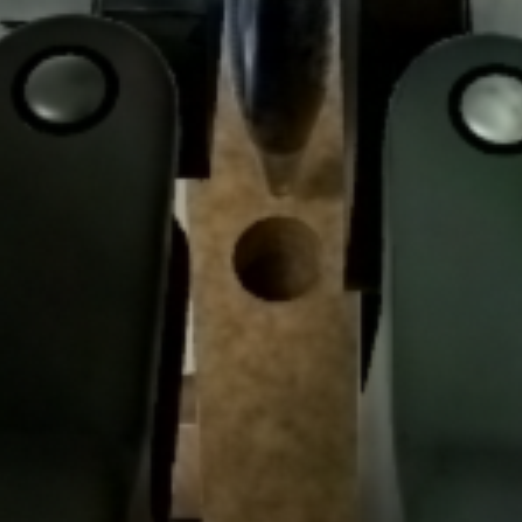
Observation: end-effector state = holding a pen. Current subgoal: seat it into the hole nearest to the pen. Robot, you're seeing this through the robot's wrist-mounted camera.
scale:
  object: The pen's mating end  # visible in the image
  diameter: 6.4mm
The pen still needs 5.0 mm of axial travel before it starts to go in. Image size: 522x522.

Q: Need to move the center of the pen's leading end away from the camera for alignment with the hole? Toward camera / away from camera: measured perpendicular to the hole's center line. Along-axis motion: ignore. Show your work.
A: Leading end at (279,189), hole at (278,258)
Gap along the axis ≈ 5.0 mm
Pushed straight in, it lands at (280,207)
Its miss has a component of 51.0 px away from the camera
Scale that way ≈ 7.14 px/mm
Offset = 51.0 / 7.14 = 7.1 mm
=> No

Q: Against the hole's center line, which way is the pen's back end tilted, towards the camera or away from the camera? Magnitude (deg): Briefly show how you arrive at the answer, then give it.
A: If it were straight, the pen would be seen about 27° from end-on
It's seen about 26° from end-on
Its back end leans 27 - 26 = 1° towards the camera, so its leading end points away from the camera
=> 1° towards
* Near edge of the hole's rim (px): (280,302)
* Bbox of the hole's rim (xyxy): [232, 215, 325, 302]
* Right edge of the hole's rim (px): (325,256)
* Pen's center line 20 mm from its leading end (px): (280,111)
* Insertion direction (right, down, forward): [-0.02, 0.57, 0.82]
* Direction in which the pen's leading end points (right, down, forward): [-0.03, 0.56, 0.82]
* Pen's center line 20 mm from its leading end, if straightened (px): (277,110)
